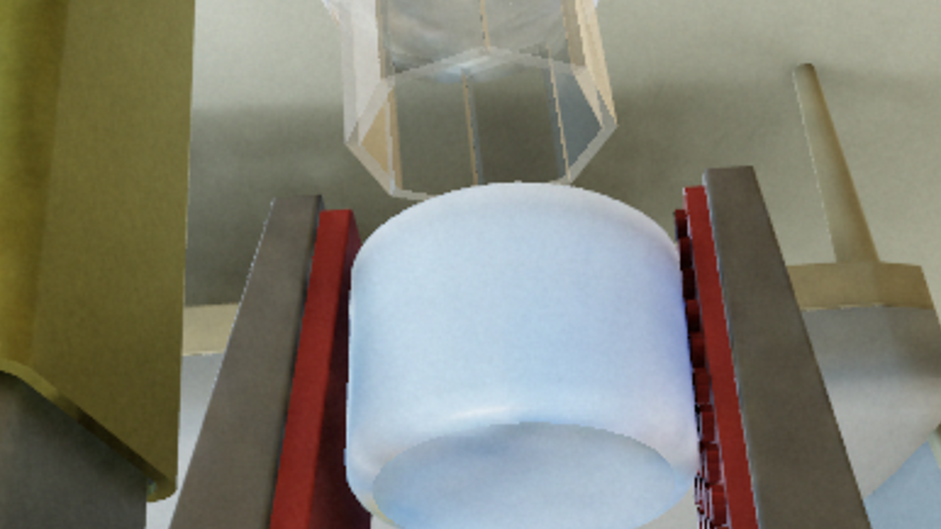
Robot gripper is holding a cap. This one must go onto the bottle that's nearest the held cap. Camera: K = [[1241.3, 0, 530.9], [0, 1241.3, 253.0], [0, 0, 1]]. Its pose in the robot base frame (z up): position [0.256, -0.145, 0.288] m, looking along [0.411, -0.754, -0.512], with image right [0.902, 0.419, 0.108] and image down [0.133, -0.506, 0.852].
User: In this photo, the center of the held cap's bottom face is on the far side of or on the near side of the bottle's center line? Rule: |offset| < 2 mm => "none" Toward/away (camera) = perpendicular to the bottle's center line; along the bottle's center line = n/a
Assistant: Far side
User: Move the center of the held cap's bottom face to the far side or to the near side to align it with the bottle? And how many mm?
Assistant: 6.5 mm to the near side
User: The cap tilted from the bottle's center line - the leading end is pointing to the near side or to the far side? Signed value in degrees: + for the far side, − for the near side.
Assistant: +4
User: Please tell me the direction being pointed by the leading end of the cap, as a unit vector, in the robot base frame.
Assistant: [0.09, -0.03, -1.00]
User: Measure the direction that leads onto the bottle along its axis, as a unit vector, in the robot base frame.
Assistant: [0.00, 0.00, -1.00]
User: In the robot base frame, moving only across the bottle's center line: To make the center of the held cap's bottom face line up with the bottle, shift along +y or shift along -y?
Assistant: +y
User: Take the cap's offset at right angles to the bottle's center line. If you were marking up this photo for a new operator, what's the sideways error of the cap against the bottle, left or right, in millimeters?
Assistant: Right, 1.7 mm
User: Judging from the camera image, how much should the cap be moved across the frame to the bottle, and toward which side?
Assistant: 1.7 mm toward the left
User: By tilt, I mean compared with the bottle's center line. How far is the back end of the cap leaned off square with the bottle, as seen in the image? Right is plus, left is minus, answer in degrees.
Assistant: -4°
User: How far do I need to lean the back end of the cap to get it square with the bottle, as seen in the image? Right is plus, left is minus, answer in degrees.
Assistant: 4°
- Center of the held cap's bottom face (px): (516, 276)
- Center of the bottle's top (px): (483, 136)
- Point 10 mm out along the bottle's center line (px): (492, 221)
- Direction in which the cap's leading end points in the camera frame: [-0.04, -0.82, 0.57]
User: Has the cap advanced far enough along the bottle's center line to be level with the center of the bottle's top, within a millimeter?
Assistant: No
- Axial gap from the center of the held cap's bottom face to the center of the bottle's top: 12.5 mm
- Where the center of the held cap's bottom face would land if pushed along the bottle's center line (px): (504, 172)
